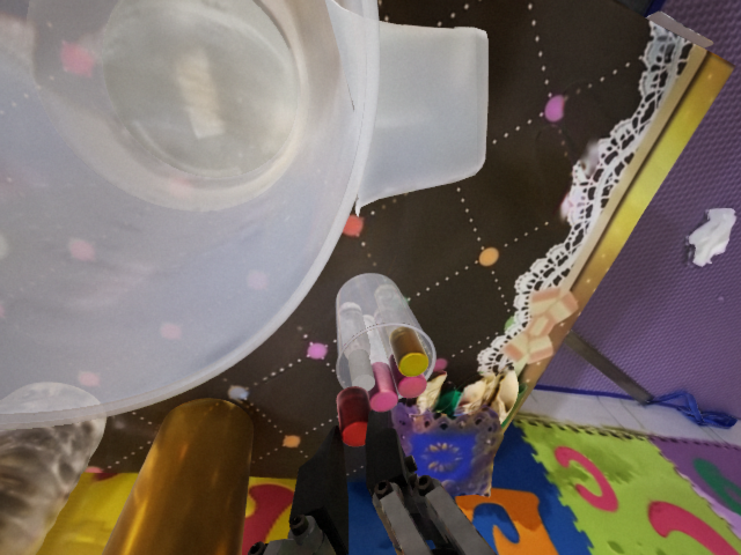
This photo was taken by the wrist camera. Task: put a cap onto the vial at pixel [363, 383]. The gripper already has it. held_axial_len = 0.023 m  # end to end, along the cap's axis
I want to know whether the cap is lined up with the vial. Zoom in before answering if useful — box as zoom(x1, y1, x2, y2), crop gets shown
zoom(290, 330, 410, 450)
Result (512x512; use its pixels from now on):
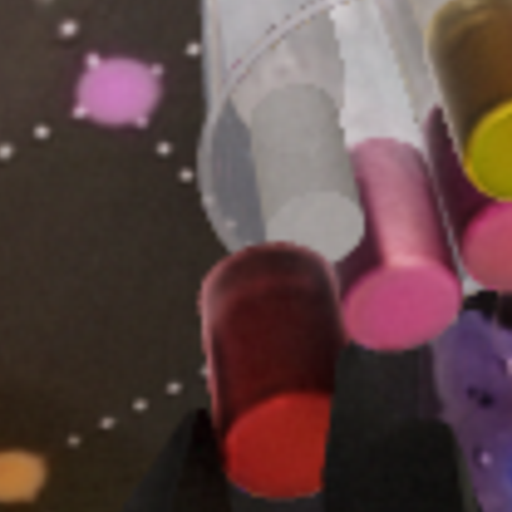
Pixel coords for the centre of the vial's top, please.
(315, 230)
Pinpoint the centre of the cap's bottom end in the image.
(268, 292)
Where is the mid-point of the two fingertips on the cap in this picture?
(287, 388)
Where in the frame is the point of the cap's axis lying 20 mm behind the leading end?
(291, 427)
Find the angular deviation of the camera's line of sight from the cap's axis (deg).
47 degrees
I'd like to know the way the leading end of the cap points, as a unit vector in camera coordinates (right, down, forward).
[-0.17, -0.46, 0.87]
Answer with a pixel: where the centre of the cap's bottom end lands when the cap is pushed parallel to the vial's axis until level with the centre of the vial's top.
(262, 253)
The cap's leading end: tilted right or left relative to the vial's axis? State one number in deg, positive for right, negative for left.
-1
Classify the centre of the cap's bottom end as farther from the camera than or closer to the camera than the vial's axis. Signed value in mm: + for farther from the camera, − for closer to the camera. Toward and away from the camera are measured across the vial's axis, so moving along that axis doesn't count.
2.2
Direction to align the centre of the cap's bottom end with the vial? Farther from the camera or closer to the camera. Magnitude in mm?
Closer, 2.2 mm
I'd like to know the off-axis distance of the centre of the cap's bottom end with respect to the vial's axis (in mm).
7.4 mm
